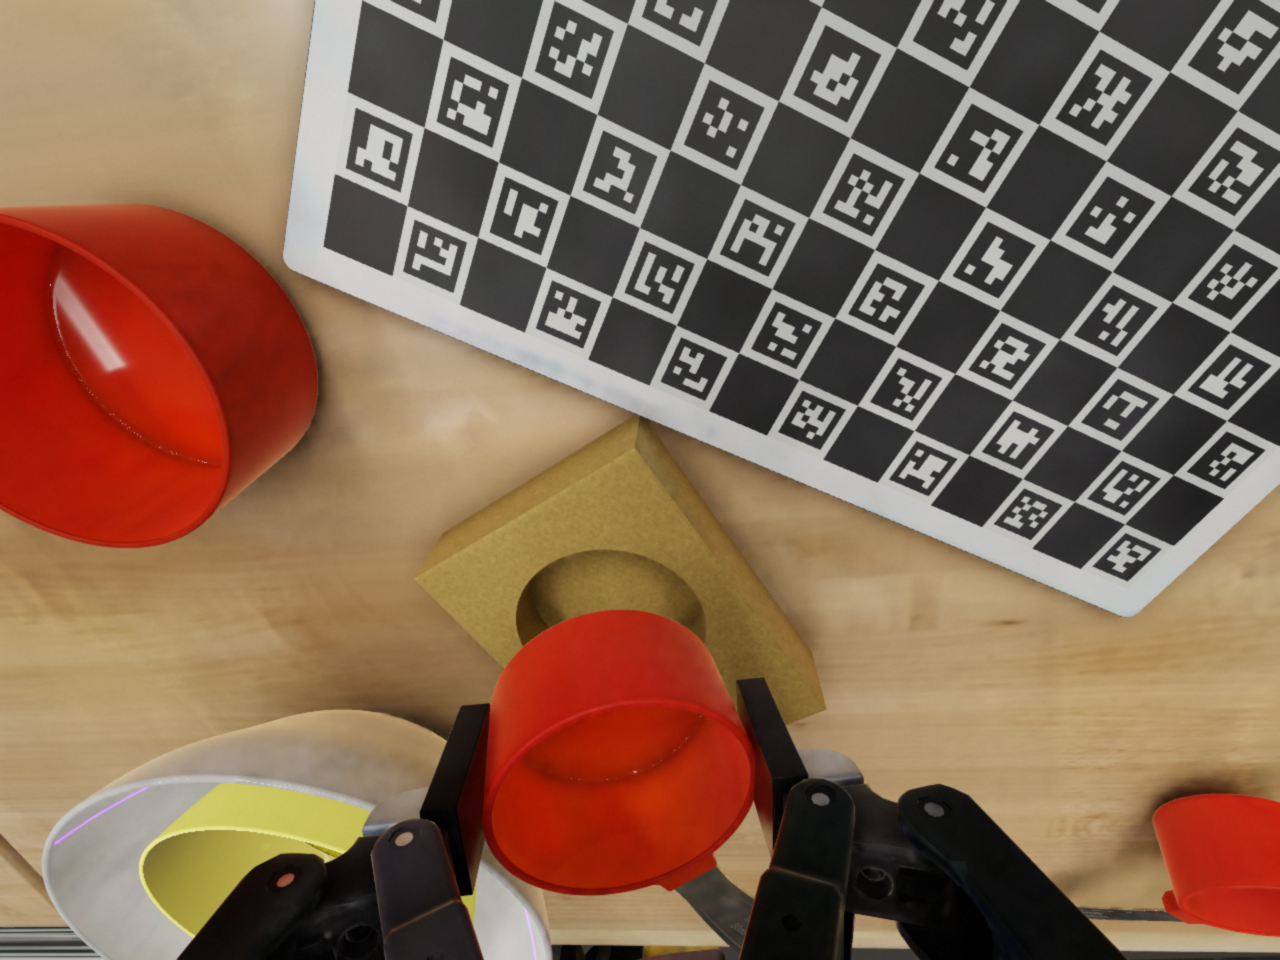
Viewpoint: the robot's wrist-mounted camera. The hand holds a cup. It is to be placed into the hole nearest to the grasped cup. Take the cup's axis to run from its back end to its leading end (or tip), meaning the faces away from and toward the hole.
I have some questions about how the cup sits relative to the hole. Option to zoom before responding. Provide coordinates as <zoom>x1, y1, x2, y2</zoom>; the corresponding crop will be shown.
<zoom>410, 400, 850, 840</zoom>
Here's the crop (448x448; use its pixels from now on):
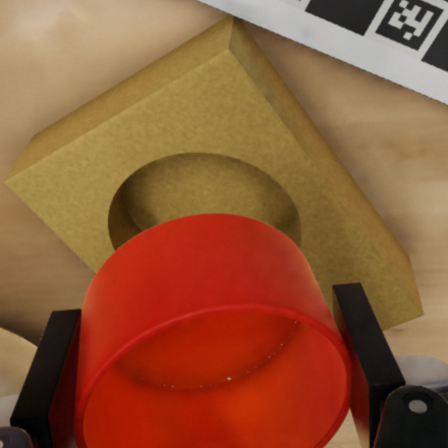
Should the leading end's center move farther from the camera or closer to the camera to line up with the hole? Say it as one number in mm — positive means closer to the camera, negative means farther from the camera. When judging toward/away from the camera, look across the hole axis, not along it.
-9.0
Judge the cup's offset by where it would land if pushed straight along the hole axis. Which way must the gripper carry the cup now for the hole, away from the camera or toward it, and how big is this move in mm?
Away from the camera, 9.0 mm.
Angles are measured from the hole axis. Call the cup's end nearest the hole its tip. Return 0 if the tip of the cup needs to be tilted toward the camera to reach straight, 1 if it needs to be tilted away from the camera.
0
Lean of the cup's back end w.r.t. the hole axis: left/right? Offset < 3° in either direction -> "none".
Right
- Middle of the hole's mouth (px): (204, 233)
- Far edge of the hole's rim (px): (194, 301)
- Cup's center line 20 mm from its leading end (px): (211, 363)
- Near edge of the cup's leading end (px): (211, 209)
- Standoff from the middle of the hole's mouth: 36.4 mm
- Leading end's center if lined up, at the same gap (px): (190, 324)
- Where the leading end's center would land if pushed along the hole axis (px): (212, 212)
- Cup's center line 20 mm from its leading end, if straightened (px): (190, 367)
